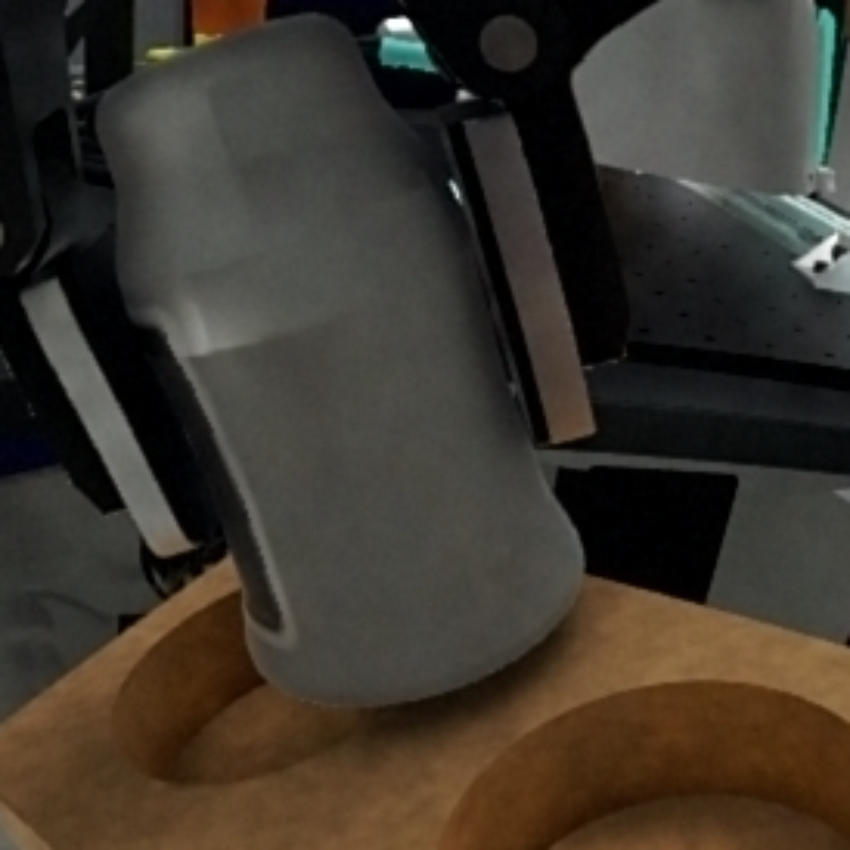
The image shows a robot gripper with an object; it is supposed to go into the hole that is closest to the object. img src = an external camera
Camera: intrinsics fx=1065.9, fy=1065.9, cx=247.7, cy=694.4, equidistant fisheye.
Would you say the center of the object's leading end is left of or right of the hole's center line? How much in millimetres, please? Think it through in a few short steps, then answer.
Leading end at (415, 597), hole at (266, 663)
Gap along the axis ≈ 4.4 mm
Pushed straight in, it lands at (425, 625)
Its miss has a component of 161.2 px right
Scale that way ≈ 7.61 px/mm
Offset = 161.2 / 7.61 = 21.2 mm
Answer: Right, 21.2 mm
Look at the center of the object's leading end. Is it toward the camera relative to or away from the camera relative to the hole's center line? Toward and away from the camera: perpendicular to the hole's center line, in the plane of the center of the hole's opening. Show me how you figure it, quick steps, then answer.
Leading end at (415, 597), hole at (266, 663)
Gap along the axis ≈ 4.4 mm
Pushed straight in, it lands at (425, 625)
Its miss has a component of 24.2 px toward the camera
Scale that way ≈ 4.05 px/mm
Offset = 24.2 / 4.05 = 6.0 mm
Answer: Toward
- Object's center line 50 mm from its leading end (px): (279, 222)
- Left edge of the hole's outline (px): (109, 727)
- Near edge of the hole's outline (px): (294, 765)
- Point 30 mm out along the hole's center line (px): (178, 471)
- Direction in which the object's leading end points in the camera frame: [0.35, 0.77, 0.53]
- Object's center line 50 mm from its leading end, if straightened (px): (275, 224)
